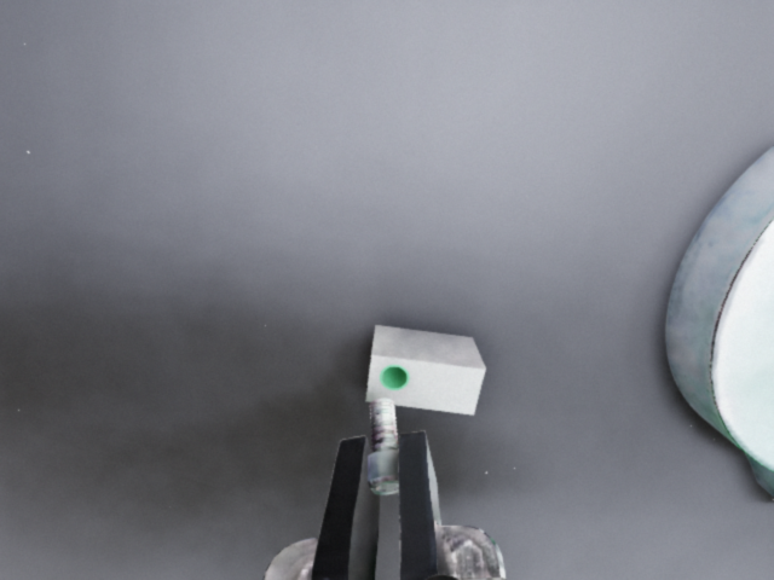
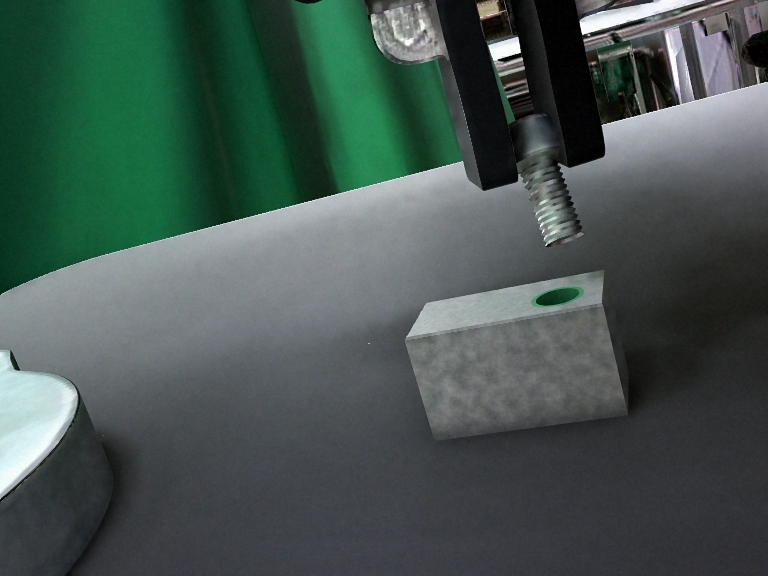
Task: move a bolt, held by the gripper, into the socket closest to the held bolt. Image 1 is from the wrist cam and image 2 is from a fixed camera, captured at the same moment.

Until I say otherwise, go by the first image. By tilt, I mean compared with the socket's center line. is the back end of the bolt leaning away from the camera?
yes

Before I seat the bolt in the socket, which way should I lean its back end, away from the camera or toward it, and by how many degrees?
Toward the camera, by 24 degrees.

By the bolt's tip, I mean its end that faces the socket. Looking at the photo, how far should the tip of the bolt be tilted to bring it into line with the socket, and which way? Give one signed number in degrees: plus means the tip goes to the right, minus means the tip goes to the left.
7°

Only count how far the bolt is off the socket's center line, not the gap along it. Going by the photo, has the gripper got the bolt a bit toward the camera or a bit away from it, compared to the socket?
A bit away from the camera, 3.7 mm.

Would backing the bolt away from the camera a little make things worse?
Yes

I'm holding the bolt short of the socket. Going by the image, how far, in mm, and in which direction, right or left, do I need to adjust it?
3.7 mm, right
